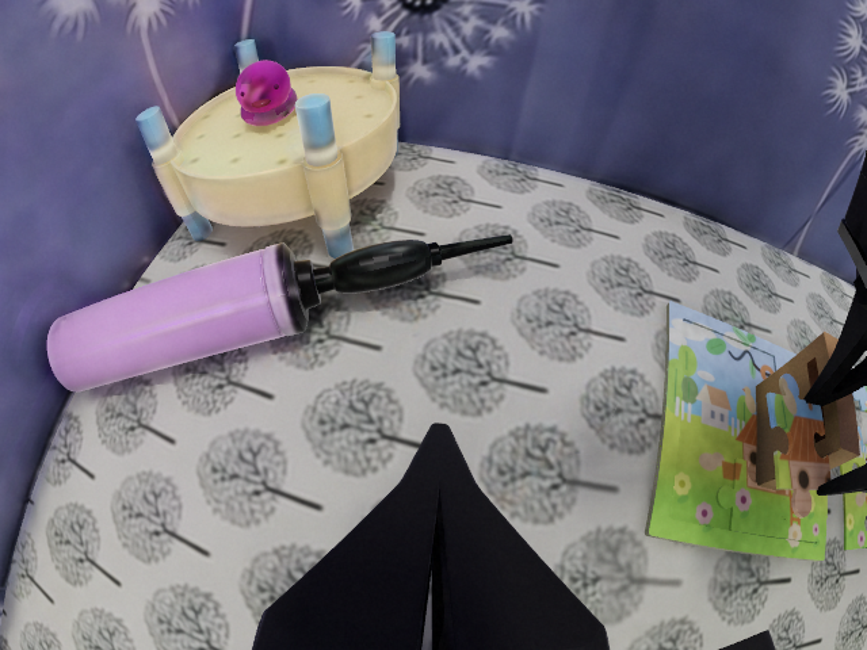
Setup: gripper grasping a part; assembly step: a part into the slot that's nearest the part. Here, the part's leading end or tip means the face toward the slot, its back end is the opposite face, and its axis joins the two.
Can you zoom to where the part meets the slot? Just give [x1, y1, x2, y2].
[567, 310, 867, 610]
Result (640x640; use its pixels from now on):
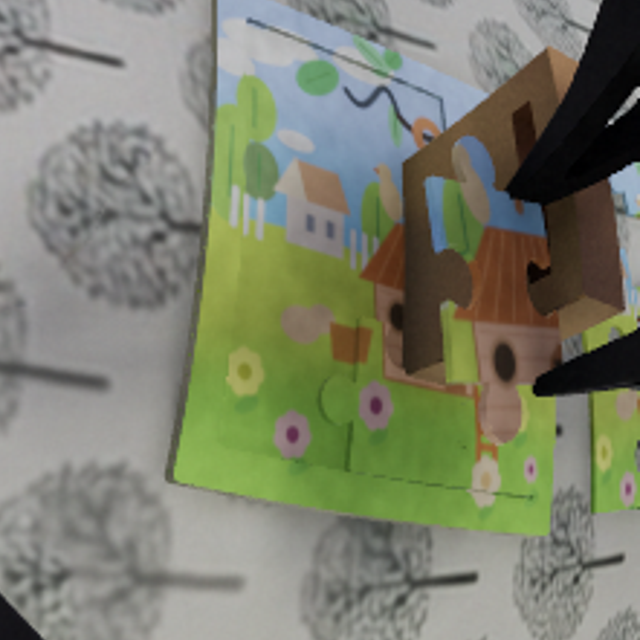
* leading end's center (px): (551, 290)
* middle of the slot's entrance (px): (532, 188)
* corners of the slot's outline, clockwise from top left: (511, 114), (530, 99), (551, 273), (528, 285)
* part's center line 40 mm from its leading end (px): (447, 273)
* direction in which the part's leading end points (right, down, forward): [0.97, 0.23, -0.07]
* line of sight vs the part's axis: 35°
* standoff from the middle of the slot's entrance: 6 mm
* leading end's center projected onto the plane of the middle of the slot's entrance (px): (566, 296)
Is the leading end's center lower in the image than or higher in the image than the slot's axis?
lower
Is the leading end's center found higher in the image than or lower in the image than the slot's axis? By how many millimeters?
lower, 20 mm
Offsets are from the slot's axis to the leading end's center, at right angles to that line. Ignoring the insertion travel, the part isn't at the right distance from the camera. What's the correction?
Move it farther from the camera.
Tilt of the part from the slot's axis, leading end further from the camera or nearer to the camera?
further
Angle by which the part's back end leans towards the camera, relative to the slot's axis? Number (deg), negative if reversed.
7
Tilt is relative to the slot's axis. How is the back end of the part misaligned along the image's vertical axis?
Tilted down
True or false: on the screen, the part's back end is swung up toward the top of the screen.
False
